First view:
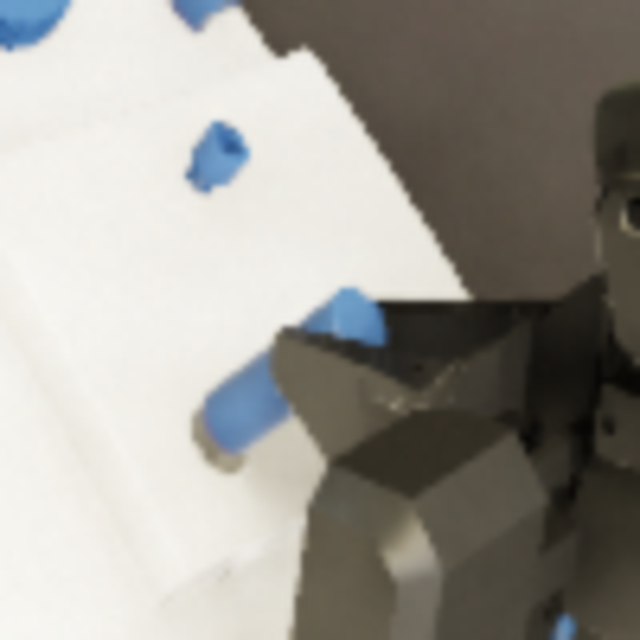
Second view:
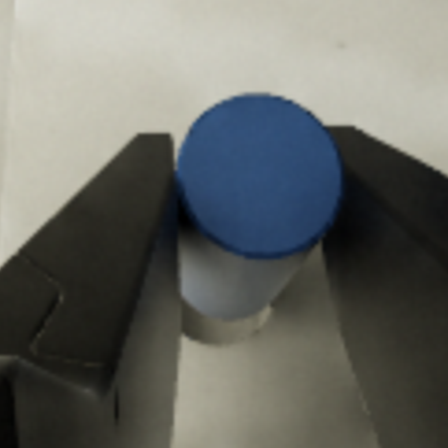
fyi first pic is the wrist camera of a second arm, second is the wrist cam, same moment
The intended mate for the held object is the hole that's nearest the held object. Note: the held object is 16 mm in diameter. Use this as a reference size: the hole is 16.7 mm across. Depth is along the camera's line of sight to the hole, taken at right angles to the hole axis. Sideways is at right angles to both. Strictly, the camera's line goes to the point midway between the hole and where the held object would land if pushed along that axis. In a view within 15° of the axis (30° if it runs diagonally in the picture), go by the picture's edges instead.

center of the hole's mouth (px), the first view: (219, 439)
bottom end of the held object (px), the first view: (227, 420)
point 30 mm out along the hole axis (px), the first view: (295, 363)
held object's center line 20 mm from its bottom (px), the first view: (279, 382)
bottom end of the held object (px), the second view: (227, 260)
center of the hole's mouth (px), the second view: (215, 282)
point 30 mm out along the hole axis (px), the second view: (244, 209)
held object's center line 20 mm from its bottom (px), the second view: (238, 232)
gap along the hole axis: 4 mm
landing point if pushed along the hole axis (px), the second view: (224, 268)
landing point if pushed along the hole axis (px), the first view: (218, 429)

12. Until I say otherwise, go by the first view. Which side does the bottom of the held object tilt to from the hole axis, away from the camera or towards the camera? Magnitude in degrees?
5 deg away

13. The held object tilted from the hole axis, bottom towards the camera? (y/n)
no

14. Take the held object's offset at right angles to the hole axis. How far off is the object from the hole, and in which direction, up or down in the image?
2 mm up

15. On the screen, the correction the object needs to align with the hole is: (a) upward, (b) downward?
(b) downward

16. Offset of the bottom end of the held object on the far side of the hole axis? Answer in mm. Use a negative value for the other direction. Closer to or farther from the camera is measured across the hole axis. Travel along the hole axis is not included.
2

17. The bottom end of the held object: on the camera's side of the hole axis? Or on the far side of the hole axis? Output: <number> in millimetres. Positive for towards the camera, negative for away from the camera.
-2

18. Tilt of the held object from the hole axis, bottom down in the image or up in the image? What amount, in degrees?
6 deg up

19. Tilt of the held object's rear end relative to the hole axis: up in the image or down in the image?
down
